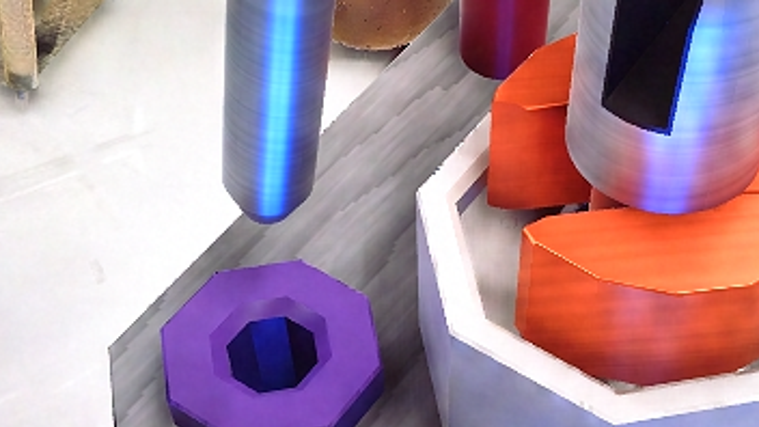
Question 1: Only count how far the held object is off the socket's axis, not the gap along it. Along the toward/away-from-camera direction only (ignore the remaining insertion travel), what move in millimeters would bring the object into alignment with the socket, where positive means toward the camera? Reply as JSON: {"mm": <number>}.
{"mm": 4.5}
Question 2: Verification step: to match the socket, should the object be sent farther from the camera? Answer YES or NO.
NO
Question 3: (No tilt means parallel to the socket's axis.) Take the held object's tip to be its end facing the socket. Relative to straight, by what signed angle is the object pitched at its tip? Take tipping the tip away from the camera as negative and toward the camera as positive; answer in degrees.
-3°
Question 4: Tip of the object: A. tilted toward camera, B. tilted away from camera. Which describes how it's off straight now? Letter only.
B
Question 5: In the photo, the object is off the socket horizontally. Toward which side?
The right side
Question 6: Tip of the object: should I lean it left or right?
Right.
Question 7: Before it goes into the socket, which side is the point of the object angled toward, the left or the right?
It's angled toward the left.
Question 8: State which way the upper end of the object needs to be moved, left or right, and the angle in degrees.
Left, 9 degrees
